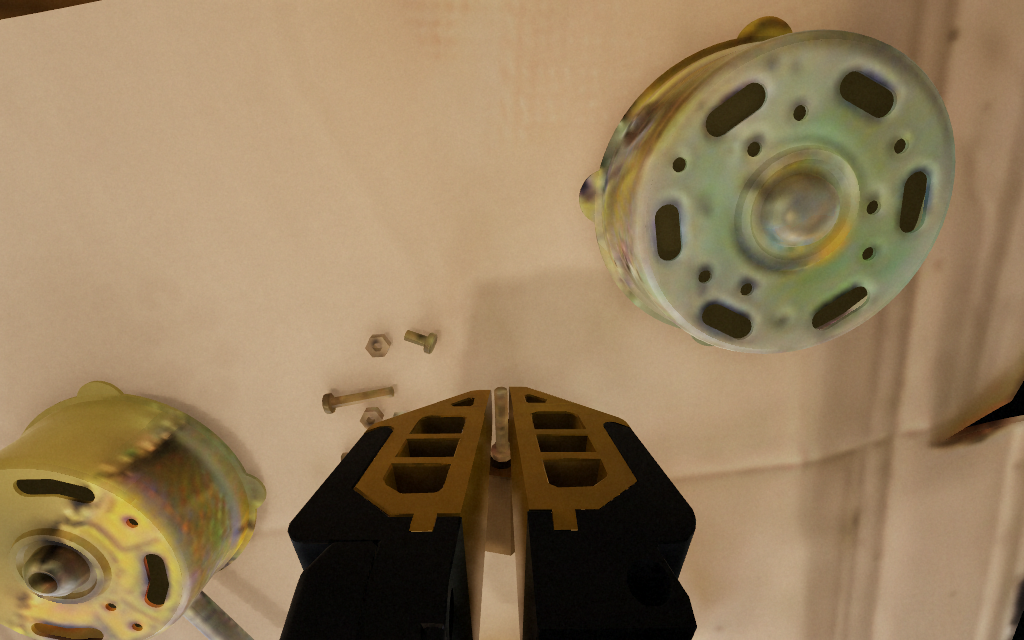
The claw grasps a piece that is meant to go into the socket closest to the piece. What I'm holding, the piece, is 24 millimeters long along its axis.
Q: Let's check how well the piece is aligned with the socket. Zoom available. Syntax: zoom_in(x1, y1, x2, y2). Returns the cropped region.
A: zoom_in(440, 360, 570, 490)
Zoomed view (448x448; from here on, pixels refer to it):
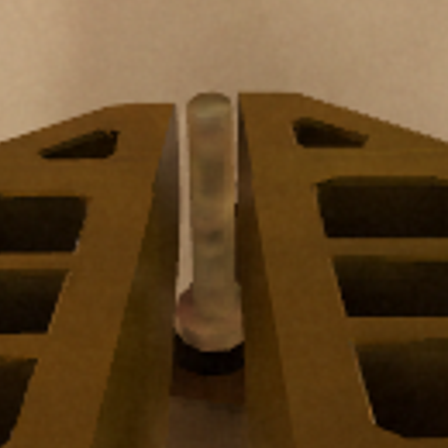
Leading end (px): (214, 324)
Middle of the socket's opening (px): (214, 348)
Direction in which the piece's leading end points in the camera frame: [0.01, 0.89, 0.45]
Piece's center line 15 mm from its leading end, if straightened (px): (212, 172)
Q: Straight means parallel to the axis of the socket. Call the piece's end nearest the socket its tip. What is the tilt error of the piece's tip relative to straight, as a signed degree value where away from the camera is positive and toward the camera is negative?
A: +8°
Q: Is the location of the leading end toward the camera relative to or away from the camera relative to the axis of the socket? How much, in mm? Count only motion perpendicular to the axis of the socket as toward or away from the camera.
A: 0.6 mm away
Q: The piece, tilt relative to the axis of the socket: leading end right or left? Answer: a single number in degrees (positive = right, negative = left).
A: 0
